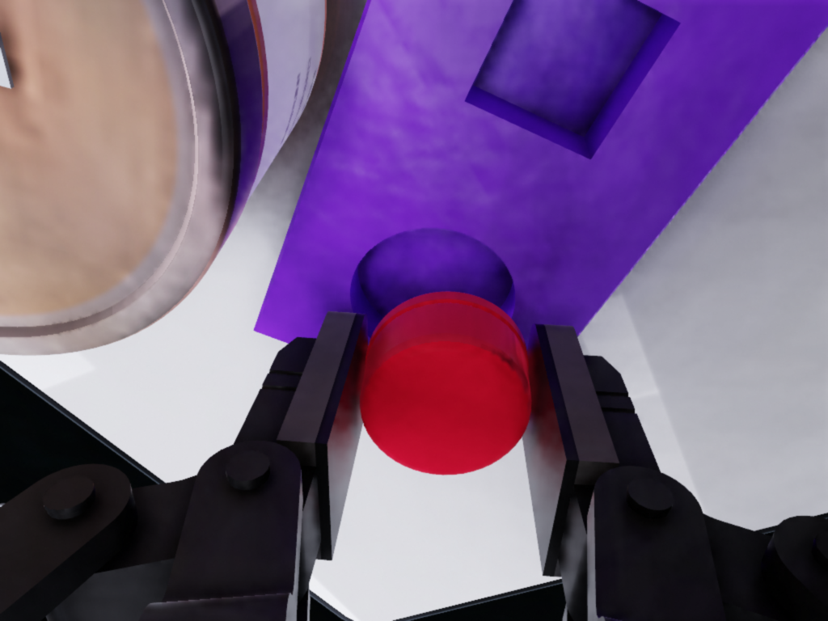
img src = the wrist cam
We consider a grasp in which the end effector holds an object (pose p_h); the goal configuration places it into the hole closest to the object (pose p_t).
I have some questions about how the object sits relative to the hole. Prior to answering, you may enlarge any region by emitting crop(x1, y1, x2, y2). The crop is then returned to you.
crop(290, 140, 680, 530)
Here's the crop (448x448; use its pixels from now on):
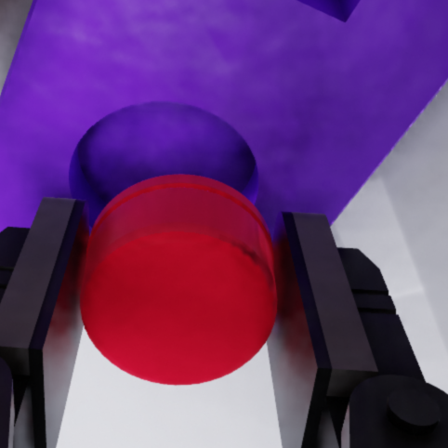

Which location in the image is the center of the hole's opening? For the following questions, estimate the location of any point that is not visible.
(162, 185)

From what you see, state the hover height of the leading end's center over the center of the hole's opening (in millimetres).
12 mm

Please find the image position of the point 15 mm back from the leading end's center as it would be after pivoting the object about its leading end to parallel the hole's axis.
(173, 326)

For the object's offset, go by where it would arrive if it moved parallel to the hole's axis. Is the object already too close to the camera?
No

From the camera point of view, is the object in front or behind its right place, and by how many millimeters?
Behind, 5 mm

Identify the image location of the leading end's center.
(179, 256)

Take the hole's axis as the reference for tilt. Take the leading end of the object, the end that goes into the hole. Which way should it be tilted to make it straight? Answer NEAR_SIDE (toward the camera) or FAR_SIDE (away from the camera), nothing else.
NEAR_SIDE

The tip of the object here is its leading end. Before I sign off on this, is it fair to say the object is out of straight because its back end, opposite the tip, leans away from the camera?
No

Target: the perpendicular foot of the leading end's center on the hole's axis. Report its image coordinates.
(157, 230)
